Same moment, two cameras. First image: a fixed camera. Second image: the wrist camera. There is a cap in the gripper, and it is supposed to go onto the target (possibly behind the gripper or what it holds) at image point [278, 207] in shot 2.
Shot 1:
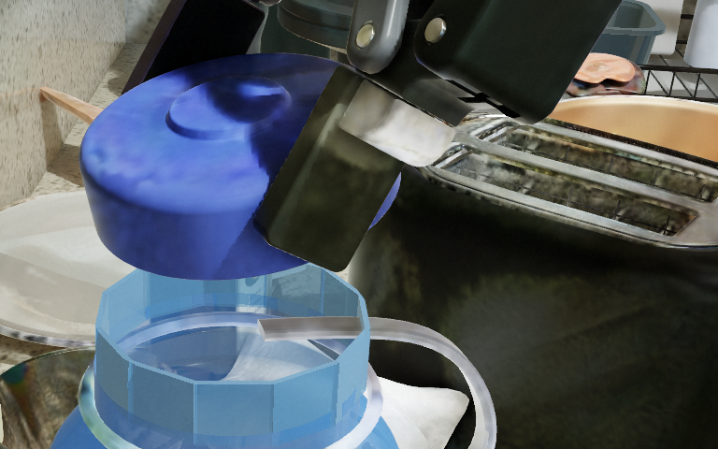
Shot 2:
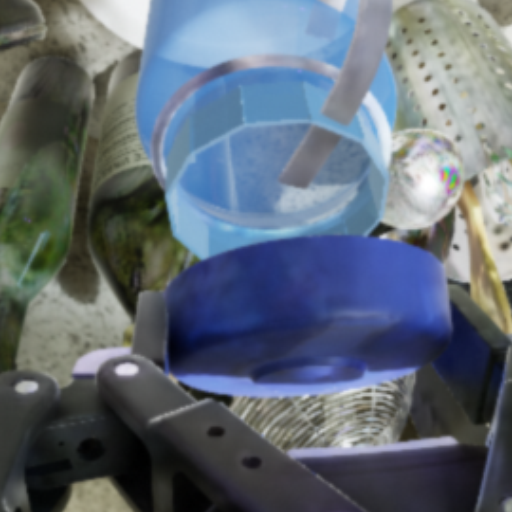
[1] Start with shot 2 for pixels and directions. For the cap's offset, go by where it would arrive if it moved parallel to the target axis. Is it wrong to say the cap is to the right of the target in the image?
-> No
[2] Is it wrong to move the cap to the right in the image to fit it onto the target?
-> Yes
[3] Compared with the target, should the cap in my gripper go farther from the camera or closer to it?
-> It should go farther from the camera.
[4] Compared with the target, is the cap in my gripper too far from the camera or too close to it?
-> It's too close to the camera.
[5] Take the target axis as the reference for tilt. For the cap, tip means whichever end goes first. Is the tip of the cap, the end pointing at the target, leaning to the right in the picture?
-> Yes
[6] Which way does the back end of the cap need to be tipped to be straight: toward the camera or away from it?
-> The back end needs to be tipped toward the camera.
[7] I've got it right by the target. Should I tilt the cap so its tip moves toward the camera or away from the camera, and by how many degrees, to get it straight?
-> Tip away from the camera, 14°
